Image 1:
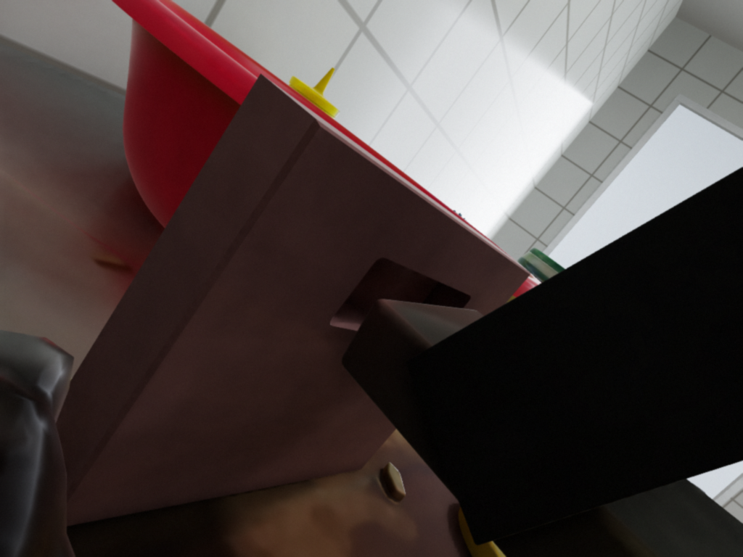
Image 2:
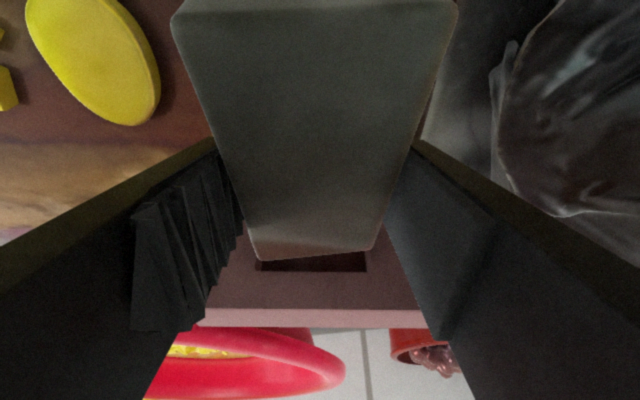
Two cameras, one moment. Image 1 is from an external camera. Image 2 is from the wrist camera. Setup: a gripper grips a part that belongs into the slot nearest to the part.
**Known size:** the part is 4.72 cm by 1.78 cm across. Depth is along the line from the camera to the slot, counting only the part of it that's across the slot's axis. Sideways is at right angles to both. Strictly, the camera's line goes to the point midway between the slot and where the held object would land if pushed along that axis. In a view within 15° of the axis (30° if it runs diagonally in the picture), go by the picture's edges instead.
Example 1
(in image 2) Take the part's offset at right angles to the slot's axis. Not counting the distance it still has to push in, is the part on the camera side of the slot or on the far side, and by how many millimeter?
On the far side, 3 mm.

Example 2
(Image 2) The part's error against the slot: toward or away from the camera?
Away

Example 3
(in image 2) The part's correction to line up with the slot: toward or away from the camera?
Toward

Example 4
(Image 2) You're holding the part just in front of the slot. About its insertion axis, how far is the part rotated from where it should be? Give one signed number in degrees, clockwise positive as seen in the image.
-7.0°

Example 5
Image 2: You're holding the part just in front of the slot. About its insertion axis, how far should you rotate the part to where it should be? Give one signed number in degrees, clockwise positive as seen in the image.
+7.0°

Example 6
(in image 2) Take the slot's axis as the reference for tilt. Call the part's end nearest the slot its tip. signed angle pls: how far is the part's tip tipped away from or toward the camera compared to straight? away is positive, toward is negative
+4.0°
